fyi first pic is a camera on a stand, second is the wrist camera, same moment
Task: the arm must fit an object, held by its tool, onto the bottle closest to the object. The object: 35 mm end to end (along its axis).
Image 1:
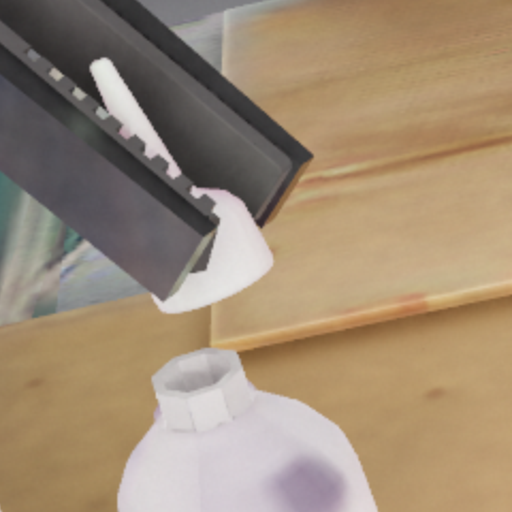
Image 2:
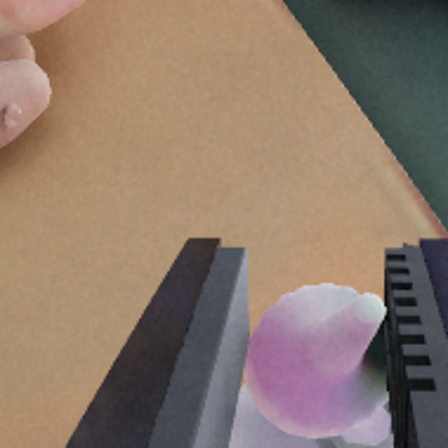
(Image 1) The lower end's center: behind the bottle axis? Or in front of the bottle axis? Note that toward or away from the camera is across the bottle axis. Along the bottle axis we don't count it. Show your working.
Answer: Image 1: lower end at [219, 287], bottle at [196, 372]
Image 2: lower end at [313, 368], bottle at [364, 409]
Let g be the gap along the axis, d the offset away from image 1's camera, and s the offset to the right in image 1
s ≈ 5.9 mm
In image 1 it looks 9.9 mm out along the axis: 0.89 g + 0.46 d = 9.9
In image 2 it looks 1.7 mm out along the axis: 0.36 g - 0.83 d + 0.43 s = 1.7
Solving: g = 8.7 mm, d = 4.8 mm
Answer: Behind
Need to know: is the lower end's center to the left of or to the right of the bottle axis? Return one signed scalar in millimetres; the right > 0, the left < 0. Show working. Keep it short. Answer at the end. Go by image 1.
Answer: Lower end at [219, 287], bottle at [196, 372]
Gap along the axis ≈ 8.7 mm
Pushed straight on, it lands at [235, 343]
Its miss has a component of 44.6 px to the right
Scale that way ≈ 7.5 px/mm
Offset = 44.6 / 7.5 = 5.9 mm
Answer: 5.9
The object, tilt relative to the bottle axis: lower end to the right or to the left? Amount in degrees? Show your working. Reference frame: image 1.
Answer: Lower end at [219, 287]
30 mm back along its center line: [117, 92]
If it were straight, that would be at [162, 85]
The difference has a component of 45.1 px to the left
At about 7.77 px/mm, that's 45.1 / 7.77 = 5.8 mm
Its back end leans asin(5.8 / 30) = 11° that way, so its lower end points to the right
Answer: Right, 11°
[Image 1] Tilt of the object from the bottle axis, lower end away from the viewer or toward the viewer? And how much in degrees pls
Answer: Toward, 8°
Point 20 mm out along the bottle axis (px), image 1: [158, 240]
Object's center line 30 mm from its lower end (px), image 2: [353, 319]
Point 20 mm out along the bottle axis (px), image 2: [394, 348]
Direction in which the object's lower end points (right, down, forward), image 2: [-0.14, 0.24, 0.96]
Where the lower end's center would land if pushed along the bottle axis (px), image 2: [305, 393]
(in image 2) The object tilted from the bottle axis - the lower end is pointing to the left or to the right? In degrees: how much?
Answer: Left, 5°
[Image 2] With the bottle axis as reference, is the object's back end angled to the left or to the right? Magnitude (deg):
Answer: Right, 5°
